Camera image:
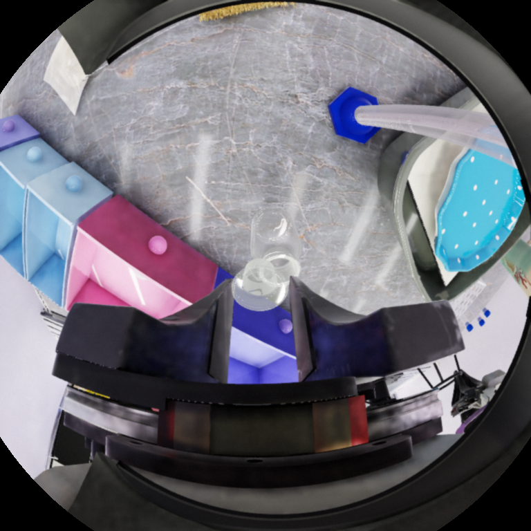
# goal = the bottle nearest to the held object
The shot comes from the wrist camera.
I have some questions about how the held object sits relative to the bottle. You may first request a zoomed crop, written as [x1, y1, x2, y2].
[200, 190, 310, 300]
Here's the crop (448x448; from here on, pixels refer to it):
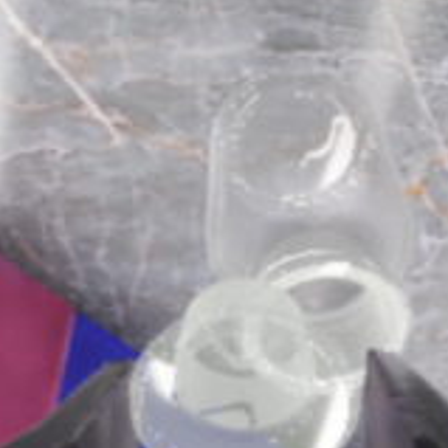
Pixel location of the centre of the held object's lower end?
[243, 329]
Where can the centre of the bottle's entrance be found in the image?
[325, 332]
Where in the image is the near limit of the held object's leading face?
[237, 277]
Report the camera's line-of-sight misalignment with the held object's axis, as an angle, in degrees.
34 deg
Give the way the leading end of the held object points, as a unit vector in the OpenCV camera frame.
[-0.03, -0.54, 0.84]
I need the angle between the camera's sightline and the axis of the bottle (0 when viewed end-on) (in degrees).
39 deg
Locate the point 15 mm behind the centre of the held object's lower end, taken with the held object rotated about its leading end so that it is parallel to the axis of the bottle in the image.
[245, 384]
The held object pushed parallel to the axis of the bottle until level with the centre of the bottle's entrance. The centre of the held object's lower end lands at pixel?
[243, 320]
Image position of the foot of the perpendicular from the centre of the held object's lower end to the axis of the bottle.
[326, 342]
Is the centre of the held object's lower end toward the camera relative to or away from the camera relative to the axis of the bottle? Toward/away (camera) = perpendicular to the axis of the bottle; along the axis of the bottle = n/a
Toward
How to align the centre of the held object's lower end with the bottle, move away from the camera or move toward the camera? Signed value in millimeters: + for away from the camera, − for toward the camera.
+4.8
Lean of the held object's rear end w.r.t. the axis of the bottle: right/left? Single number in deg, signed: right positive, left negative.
-1
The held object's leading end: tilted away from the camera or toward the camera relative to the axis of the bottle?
Away
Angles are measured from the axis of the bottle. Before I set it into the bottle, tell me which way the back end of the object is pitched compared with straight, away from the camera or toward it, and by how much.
Toward the camera by 4°
